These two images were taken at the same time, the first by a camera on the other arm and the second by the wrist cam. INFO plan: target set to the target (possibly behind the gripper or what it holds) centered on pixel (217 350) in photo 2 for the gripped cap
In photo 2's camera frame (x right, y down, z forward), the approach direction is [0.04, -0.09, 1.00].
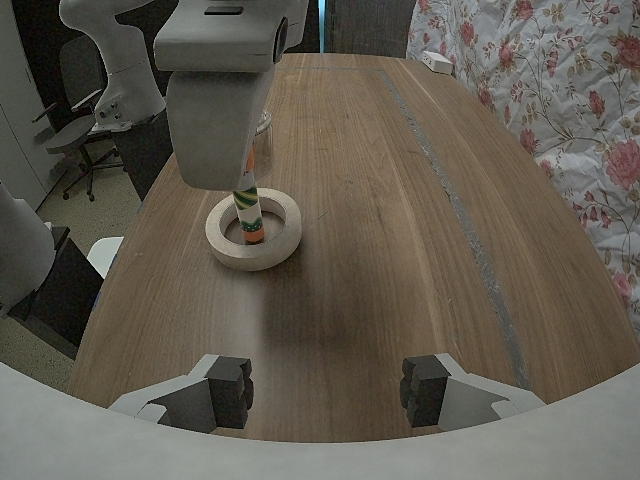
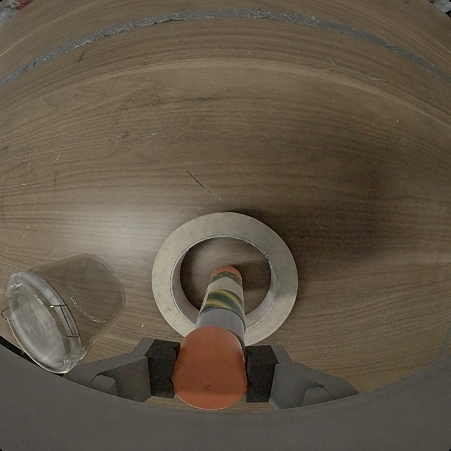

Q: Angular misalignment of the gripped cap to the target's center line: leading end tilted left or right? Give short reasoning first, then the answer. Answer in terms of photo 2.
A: Leading end at [211, 351]
20 mm back along its center line: [209, 380]
If it were straight, that would be at [205, 383]
The difference has a component of 3.0 px right
At about 2.79 px/mm, that's 3.0 / 2.79 = 1.1 mm
Its rear end leans asin(1.1 / 20) = 3° that way, so its leading end points left
So: left
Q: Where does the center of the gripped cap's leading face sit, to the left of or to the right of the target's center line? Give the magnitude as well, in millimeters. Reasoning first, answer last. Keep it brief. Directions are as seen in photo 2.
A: Leading end at [211, 351], target at [217, 350]
Gap along the axis ≈ 2.5 mm
Pushed straight on, it lands at [211, 348]
Its miss has a component of 6.0 px left
Scale that way ≈ 2.24 px/mm
Offset = 6.0 / 2.24 = 2.7 mm
So: left, 2.7 mm
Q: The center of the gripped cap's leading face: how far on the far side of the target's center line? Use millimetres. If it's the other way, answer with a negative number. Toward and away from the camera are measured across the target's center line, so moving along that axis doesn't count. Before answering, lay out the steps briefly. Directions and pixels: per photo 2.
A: Photo 2: leading end at [211, 351], target at [217, 350]
Photo 1: leading end at [240, 164], target at [239, 168]
Let g be the gap along the axis, d the offset away from photo 2's camera, and s the offset to the right in photo 2
s ≈ -2.7 mm
In photo 2 it looks 1.2 mm out along the axis: 0.62 g + 0.79 d + 0.02 s = 1.2
In photo 1 it looks 1.4 mm across the axis (right is positive): -0.93 d - 0.38 s = 1.4
Solving: g = 2.5 mm, d = -0.4 mm
So: -0.4
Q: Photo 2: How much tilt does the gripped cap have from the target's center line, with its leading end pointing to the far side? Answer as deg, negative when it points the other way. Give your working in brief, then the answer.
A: Leading end at [211, 351]
20 mm back along its center line: [209, 380]
If it were straight, that would be at [205, 383]
The difference has a component of 3.4 px to the near side
At about 1.76 px/mm, that's 3.4 / 1.76 = 1.9 mm
Its rear end leans asin(1.9 / 20) = 5° that way, so its leading end points to the far side
So: +5
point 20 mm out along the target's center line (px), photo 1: [236, 151]
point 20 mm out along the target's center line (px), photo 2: [213, 380]
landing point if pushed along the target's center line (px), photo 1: [241, 166]
